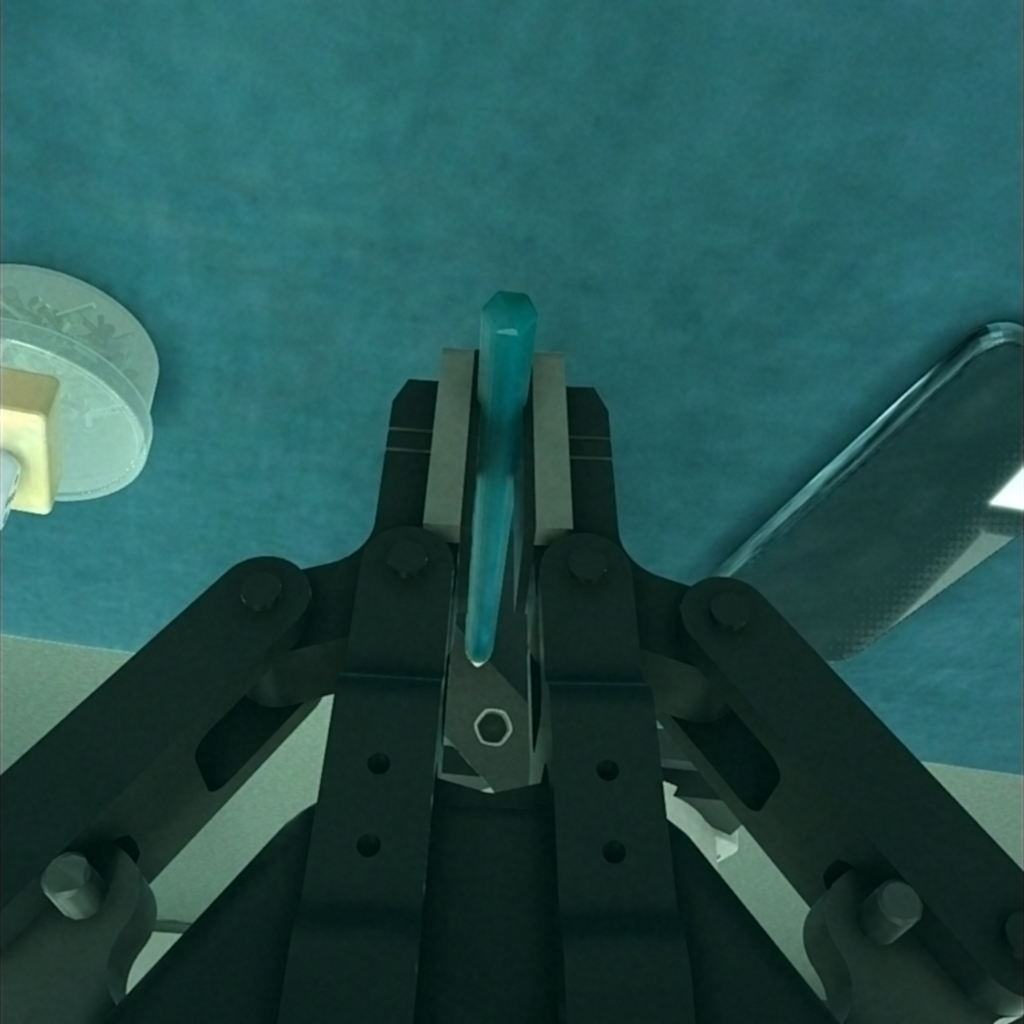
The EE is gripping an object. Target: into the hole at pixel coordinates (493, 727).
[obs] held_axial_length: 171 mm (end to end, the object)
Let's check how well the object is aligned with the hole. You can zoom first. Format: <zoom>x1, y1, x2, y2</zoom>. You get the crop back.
<zoom>360, 590, 620, 850</zoom>
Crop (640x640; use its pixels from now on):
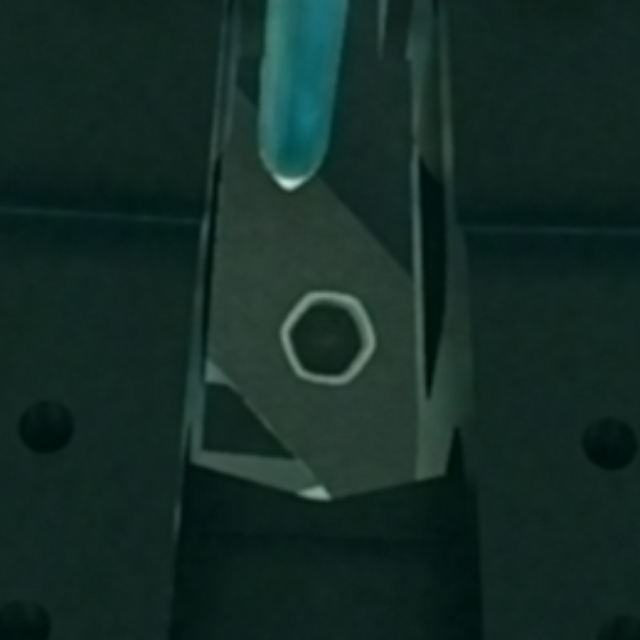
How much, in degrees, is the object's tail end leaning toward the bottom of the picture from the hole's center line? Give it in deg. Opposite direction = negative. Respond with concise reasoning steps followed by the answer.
Leading end at (288, 187)
50 mm back along its center line: (302, 46)
If it were straight, that would be at (288, 150)
The difference has a component of 104.8 px toward the top of the picture
At about 10.52 px/mm, that's 104.8 / 10.52 = 10.0 mm
Its tail end leans asin(10.0 / 50) = 12° that way, so its leading end points toward the bottom of the picture
Answer: -12
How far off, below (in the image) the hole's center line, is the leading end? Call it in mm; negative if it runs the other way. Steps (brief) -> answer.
Leading end at (288, 187), hole at (328, 337)
Gap along the axis ≈ 2.8 mm
Pushed straight in, it lands at (288, 189)
Its miss has a component of 148.2 px toward the top of the picture
Scale that way ≈ 8.9 px/mm
Offset = 148.2 / 8.9 = 16.7 mm
Answer: -16.7
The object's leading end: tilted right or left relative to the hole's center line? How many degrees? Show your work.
Leading end at (288, 187)
50 mm back along its center line: (302, 46)
If it were straight, that would be at (288, 150)
The difference has a component of 12.9 px right
At about 10.51 px/mm, that's 12.9 / 10.51 = 1.2 mm
Its tail end leans asin(1.2 / 50) = 1° that way, so its leading end points left
Answer: 1 degree left
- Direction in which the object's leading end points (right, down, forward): [-0.06, 0.41, 0.91]
